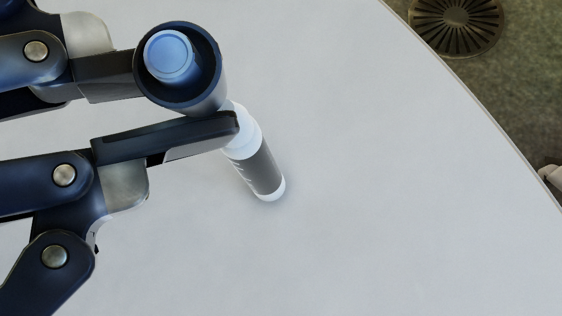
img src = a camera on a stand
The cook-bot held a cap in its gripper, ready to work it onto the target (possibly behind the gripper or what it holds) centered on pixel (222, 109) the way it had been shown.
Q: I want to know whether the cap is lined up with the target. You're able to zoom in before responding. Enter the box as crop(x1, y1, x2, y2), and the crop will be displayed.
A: crop(90, 0, 290, 200)
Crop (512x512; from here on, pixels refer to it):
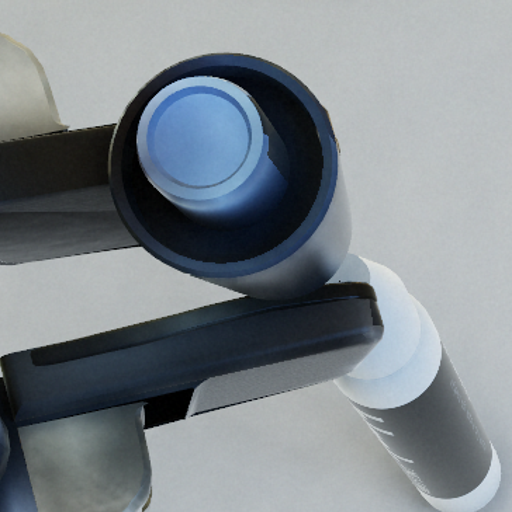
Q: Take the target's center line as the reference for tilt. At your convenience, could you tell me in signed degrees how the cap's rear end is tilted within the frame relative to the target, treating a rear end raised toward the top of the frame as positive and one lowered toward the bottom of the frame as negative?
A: -13°
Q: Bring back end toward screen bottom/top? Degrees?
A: Toward screen top, 13°
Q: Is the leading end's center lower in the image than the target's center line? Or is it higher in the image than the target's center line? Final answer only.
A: lower
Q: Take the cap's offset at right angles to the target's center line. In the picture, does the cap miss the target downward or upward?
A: It misses downward in the picture.
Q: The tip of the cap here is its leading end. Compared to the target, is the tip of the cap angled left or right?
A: Left.
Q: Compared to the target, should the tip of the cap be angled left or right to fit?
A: Right.
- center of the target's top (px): (339, 281)
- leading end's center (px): (278, 228)
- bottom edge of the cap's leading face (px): (277, 303)
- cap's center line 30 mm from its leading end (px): (201, 139)
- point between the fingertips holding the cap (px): (346, 239)
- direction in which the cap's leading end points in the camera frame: [0.01, 0.07, 1.00]
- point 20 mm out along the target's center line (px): (295, 210)
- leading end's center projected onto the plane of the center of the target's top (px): (340, 319)
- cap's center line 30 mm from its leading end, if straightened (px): (165, 61)
